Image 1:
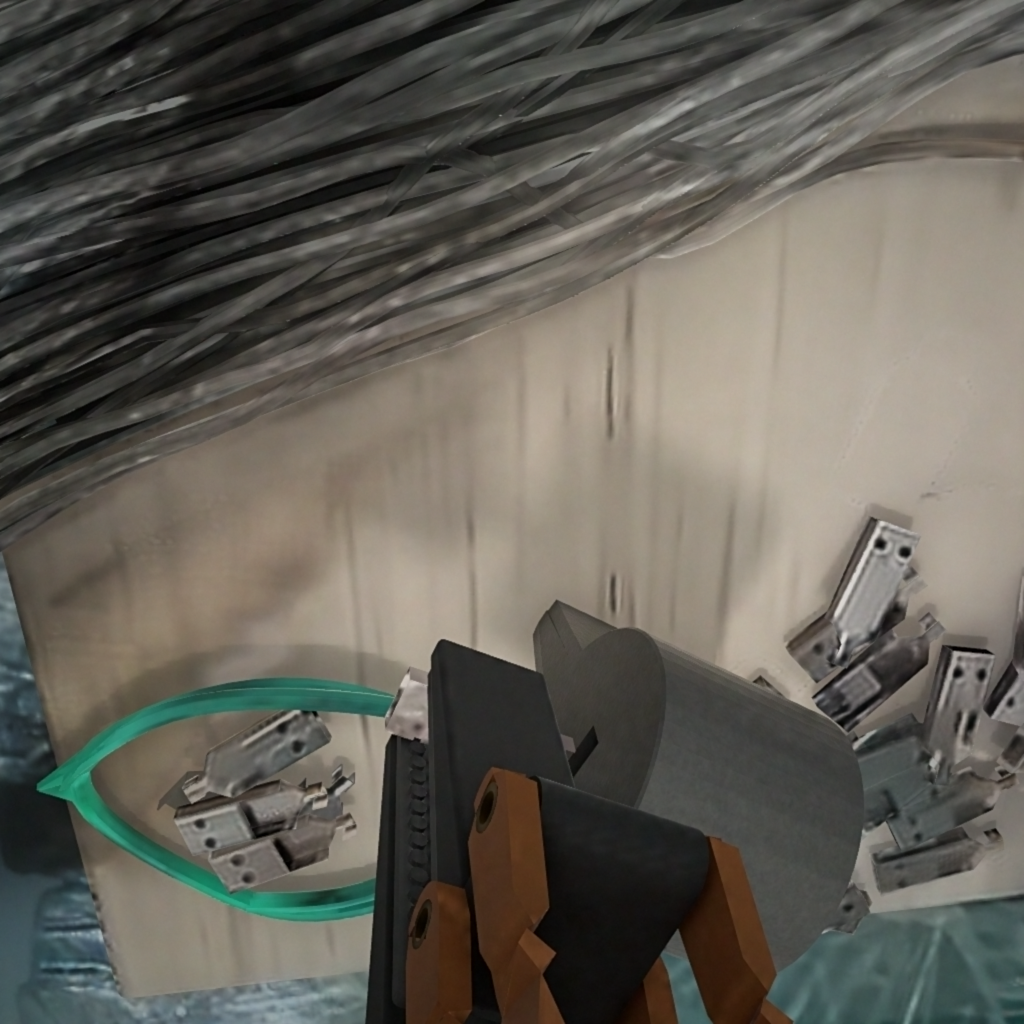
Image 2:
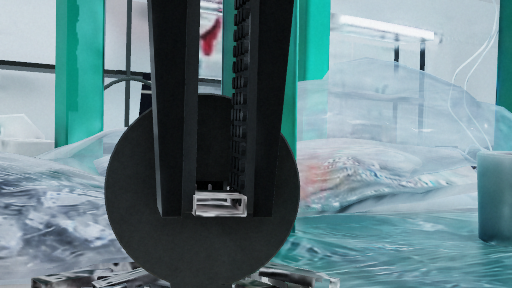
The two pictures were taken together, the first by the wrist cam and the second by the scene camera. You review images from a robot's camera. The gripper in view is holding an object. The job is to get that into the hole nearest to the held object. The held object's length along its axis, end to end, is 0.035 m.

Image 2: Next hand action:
Tilt the object's tail end 6° left, pivoting on its leading end. Shift the object 0.5 mm right. Then guide it straight in.
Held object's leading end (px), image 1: (569, 752)
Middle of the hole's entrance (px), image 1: (577, 759)
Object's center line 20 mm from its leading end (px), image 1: (472, 722)
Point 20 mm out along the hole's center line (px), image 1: (487, 721)
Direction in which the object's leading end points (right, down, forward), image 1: [0.91, 0.34, 0.25]
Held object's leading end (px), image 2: (201, 191)
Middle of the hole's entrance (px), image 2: (203, 190)
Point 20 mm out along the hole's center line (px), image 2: (205, 197)
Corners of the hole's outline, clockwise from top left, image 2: (180, 180), (227, 181), (226, 201), (179, 200)
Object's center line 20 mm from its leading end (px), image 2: (211, 199)
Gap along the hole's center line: 2.3 mm
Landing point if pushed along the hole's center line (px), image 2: (201, 191)
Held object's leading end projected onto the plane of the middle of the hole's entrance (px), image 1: (579, 757)
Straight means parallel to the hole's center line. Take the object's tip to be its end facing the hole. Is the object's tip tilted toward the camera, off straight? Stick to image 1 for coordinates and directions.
Yes.
